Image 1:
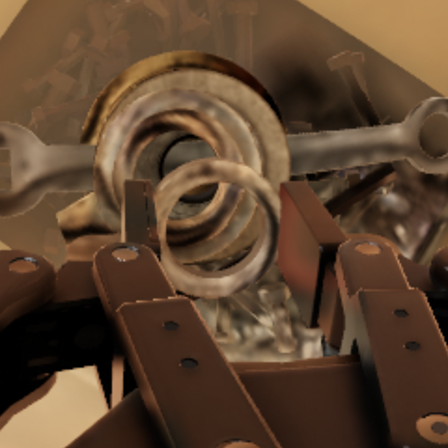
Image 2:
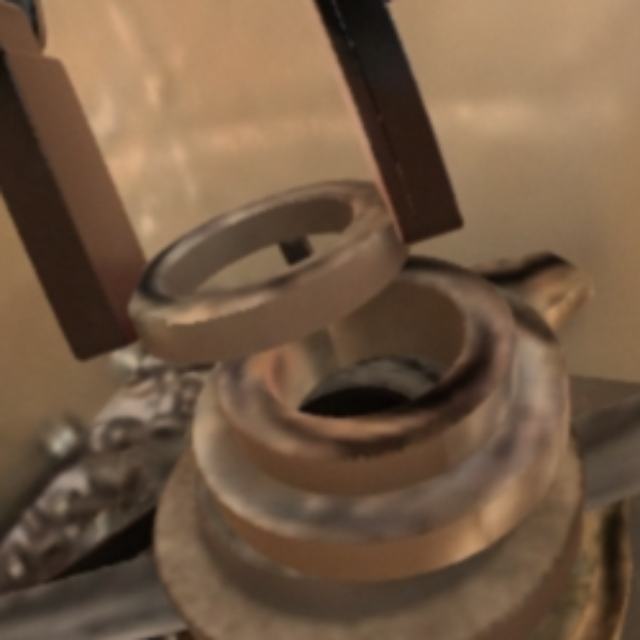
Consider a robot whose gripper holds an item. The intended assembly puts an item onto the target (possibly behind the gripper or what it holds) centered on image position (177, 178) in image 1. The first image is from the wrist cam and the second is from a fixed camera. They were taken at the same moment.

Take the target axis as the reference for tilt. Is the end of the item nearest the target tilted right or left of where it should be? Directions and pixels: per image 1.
left
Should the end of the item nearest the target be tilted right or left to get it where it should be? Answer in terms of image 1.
right
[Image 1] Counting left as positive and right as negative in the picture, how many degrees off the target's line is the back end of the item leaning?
-3.7°
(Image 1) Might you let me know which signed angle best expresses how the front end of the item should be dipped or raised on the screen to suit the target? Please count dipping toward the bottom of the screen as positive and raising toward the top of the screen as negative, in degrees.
+7.5°
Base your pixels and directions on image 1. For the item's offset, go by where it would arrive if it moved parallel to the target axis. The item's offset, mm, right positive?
8.9 mm
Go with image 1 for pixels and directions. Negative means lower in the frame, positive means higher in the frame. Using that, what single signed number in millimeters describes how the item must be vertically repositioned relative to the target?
+12.2 mm
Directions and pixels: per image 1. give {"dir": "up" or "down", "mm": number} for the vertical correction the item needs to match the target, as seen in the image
{"dir": "up", "mm": 12.2}
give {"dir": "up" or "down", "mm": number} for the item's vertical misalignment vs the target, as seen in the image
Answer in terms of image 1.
{"dir": "down", "mm": 12.2}
